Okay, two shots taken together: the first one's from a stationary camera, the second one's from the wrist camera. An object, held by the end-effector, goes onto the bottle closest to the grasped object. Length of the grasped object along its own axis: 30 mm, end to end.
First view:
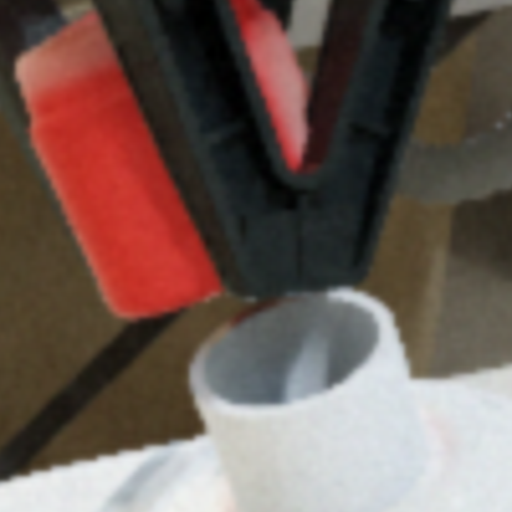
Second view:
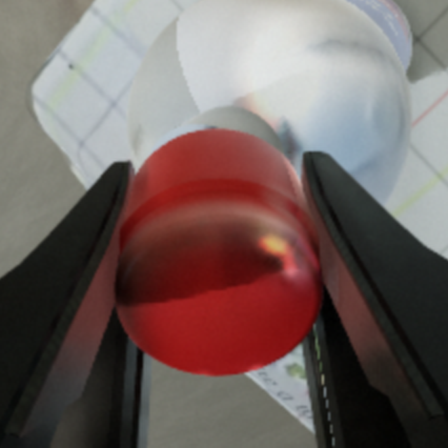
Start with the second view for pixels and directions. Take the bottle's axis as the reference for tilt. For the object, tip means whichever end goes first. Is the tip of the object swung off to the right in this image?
No.

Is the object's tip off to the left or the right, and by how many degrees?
The left, 20°

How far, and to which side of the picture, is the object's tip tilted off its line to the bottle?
20° to the left

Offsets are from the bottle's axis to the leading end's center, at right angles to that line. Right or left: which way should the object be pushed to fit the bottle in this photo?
It should be pushed to the left.

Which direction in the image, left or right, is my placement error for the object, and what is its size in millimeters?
Right, 6 mm

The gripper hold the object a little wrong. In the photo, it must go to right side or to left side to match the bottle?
Left side

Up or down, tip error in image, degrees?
Up 4°
